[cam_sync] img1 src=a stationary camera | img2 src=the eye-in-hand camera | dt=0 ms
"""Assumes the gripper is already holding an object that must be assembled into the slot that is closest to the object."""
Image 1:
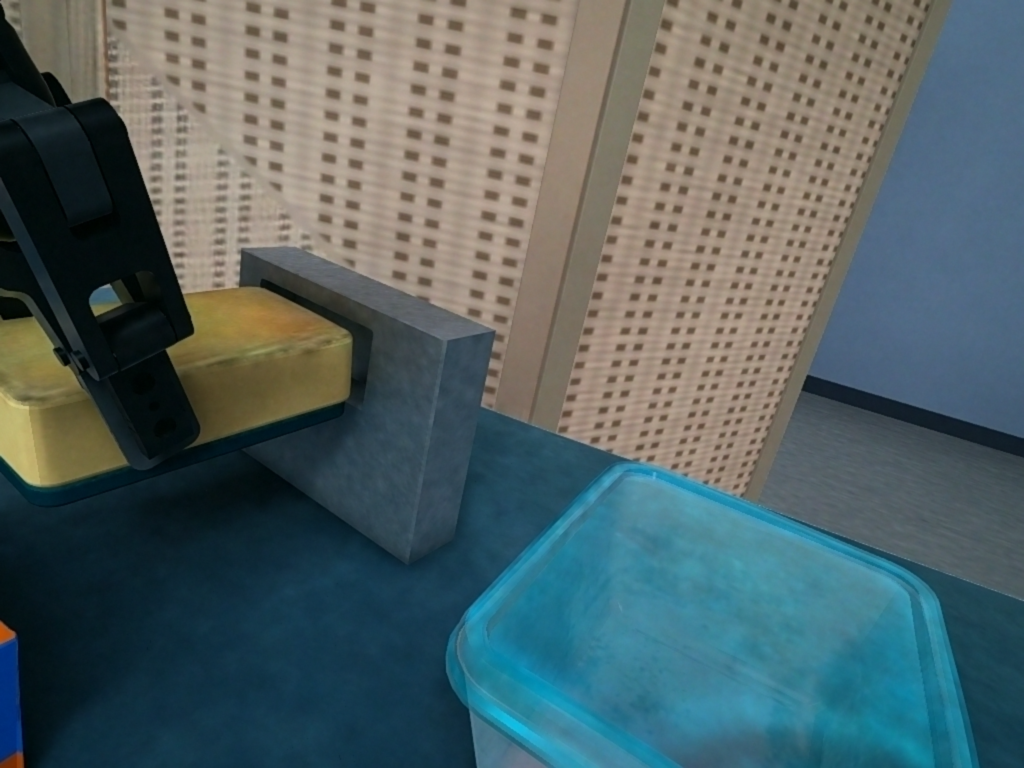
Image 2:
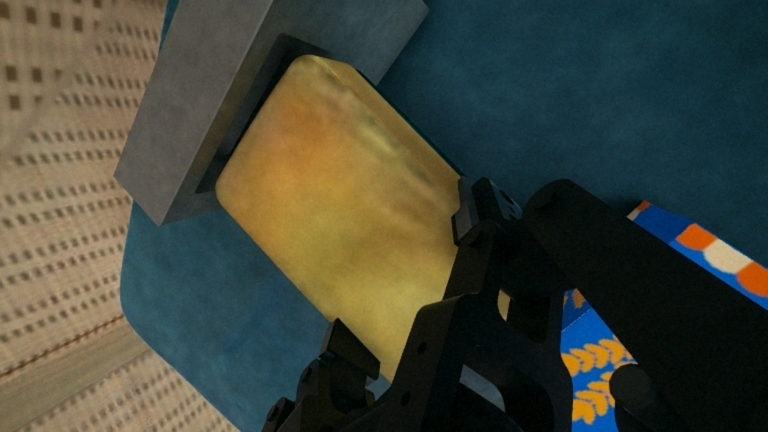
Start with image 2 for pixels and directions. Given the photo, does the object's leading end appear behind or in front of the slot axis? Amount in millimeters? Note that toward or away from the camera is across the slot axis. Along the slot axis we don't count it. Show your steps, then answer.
Image 2: leading end at [275, 124], slot at [264, 124]
Image 1: leading end at [306, 345], slot at [309, 341]
Let g be the gap along the axis, d the offset away from image 2's camera, and s the offset to the right in image 2
s ≈ 3.0 mm
In image 2 it looks 2.9 mm out along the axis: 0.87 g + 0.5 d - 0.01 s = 2.9
In image 1 it looks 1.2 mm across the axis (down is positive): 0.59 d + 0.8 s = 1.2
Solving: g = 4.5 mm, d = -2.0 mm
=> in front, 2.0 mm

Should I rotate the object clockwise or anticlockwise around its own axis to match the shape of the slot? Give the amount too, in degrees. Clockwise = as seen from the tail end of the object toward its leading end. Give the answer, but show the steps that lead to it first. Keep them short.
Across its leading end, its midline runs from [240, 178] to [319, 58]
Matched to the slot, that would run from [239, 178] to [320, 58]
So it's rolled about 1° anticlockwise
=> clockwise, 1°

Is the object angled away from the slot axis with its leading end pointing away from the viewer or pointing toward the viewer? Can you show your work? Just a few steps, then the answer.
If it were straight, the object would be seen about 61° from end-on
It's seen about 66° from end-on
Its tail end leans 66 - 61 = 5° away from the viewer, so its leading end points toward the viewer
=> toward
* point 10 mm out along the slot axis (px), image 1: [289, 344]
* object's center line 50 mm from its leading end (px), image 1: [185, 370]
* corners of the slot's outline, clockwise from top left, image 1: [260, 277], [373, 330], [362, 411], [255, 350]
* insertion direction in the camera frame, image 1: [0.58, -0.18, 0.80]
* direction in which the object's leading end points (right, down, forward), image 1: [0.63, -0.22, 0.75]
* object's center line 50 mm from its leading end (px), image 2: [364, 217]
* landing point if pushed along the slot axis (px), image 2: [268, 116]
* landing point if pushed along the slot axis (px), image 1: [314, 343]

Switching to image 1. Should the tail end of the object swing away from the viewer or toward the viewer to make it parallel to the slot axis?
toward

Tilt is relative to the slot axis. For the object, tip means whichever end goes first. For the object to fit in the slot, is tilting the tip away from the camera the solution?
Yes

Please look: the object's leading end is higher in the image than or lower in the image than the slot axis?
lower

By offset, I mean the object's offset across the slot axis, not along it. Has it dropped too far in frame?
Yes
